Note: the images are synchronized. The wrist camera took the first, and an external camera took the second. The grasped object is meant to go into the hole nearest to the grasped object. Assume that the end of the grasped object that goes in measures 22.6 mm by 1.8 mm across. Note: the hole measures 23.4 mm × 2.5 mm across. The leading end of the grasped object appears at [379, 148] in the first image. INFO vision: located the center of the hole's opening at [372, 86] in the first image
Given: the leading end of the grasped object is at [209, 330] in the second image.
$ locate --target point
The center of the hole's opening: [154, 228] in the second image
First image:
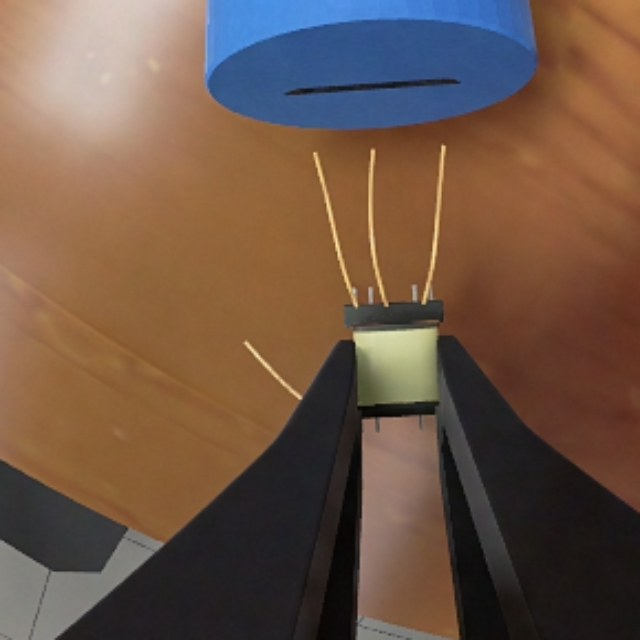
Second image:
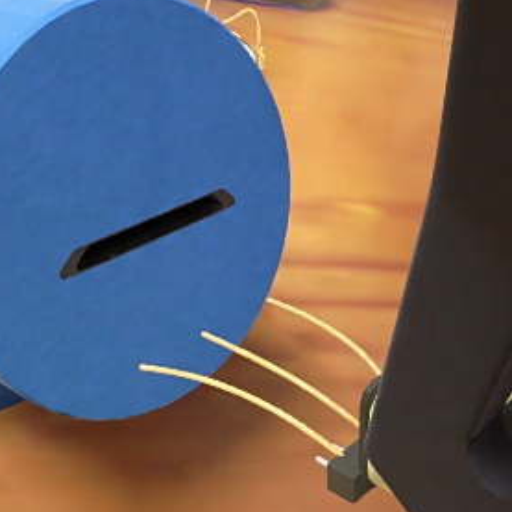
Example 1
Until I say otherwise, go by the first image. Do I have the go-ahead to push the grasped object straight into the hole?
Not yet. Shift the grasped object 12.2 mm nearer to the camera. Then push it straight in.

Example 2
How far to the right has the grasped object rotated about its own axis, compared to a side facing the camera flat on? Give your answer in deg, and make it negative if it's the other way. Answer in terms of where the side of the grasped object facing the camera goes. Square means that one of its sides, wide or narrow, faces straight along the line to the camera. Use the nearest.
+1

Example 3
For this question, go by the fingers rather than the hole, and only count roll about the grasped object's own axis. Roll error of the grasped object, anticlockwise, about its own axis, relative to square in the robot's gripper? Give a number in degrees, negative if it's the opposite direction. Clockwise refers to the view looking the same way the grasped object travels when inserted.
-1
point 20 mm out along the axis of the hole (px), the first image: [380, 214]
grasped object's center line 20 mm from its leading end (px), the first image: [385, 266]
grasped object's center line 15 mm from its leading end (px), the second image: [294, 370]
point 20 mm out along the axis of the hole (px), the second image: [272, 271]
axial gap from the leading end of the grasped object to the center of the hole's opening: 7.1 mm
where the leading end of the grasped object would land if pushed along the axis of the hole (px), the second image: [172, 313]
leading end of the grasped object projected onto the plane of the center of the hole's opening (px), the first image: [376, 108]

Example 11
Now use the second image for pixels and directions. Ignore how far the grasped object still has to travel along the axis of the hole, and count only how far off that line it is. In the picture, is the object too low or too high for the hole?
It's too low in the picture.

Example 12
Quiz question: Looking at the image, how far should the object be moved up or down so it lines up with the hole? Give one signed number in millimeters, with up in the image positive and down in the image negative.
+9.3 mm
